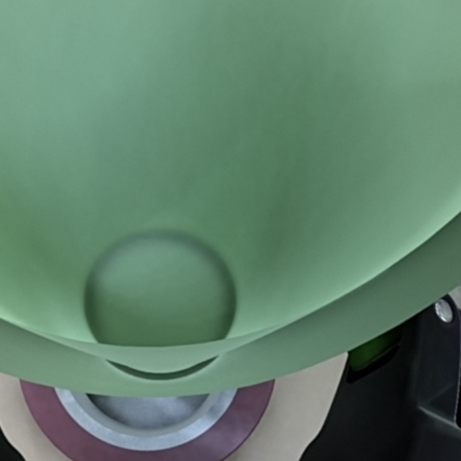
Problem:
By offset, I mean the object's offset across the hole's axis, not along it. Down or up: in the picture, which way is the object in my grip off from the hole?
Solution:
up
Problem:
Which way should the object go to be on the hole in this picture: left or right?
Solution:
left
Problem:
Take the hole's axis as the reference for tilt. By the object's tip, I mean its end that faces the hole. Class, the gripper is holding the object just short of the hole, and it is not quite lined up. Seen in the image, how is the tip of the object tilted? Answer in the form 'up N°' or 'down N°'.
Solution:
down 4°
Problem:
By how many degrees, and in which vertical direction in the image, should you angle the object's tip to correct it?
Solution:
4° up
